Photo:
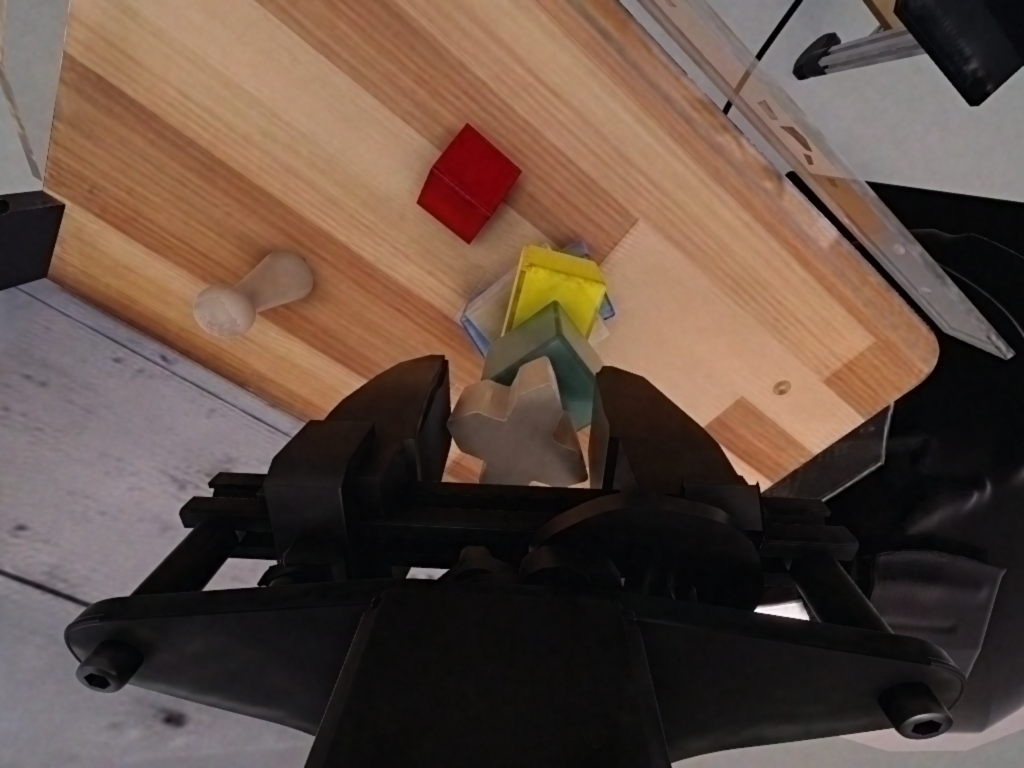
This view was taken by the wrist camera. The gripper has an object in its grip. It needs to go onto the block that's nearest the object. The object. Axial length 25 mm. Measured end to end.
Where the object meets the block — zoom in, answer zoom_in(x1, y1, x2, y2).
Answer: zoom_in(410, 260, 720, 570)
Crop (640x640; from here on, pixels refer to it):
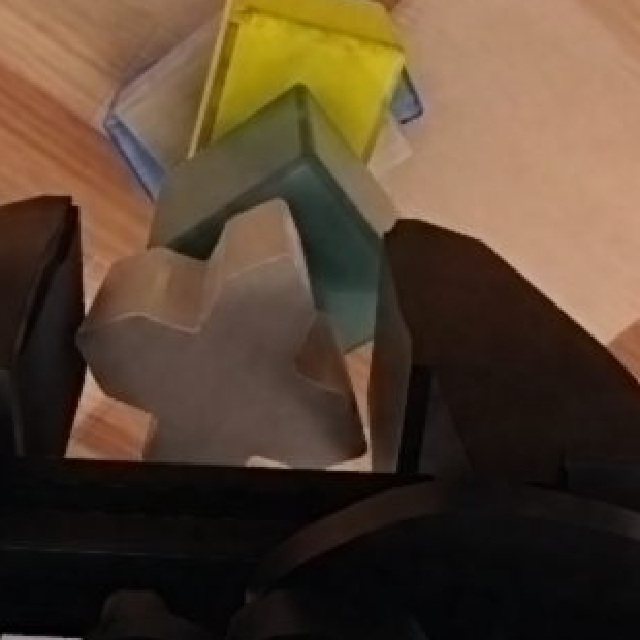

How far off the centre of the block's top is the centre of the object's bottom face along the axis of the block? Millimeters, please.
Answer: 6.2 mm

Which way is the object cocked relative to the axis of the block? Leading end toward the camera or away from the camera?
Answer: away

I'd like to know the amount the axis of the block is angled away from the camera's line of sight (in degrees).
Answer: 32 degrees

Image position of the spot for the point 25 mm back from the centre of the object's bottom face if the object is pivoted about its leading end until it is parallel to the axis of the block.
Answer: (224, 441)

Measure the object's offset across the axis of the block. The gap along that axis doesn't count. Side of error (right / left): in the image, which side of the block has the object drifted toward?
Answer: Left

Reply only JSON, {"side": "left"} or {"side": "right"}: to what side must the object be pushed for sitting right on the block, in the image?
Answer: {"side": "right"}

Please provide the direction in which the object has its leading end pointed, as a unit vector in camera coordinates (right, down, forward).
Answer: [0.04, -0.29, 0.96]

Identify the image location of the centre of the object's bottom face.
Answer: (229, 313)

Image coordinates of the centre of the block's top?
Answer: (285, 290)

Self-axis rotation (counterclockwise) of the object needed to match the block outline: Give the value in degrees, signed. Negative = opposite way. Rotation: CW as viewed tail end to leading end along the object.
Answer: 15

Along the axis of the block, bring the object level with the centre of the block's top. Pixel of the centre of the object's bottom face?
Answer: (230, 288)

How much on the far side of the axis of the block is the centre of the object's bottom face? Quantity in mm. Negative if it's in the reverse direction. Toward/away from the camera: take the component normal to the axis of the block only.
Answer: -0.4

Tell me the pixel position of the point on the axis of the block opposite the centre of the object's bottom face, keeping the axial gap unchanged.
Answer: (287, 315)

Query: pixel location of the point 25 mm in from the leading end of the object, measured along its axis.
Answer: (224, 395)

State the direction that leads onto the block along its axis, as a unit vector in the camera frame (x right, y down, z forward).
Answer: [0.04, -0.50, 0.87]

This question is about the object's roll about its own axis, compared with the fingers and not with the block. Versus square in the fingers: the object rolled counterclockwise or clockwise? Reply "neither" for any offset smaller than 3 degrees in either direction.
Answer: counterclockwise

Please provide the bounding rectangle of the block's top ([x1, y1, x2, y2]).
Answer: [136, 152, 433, 406]
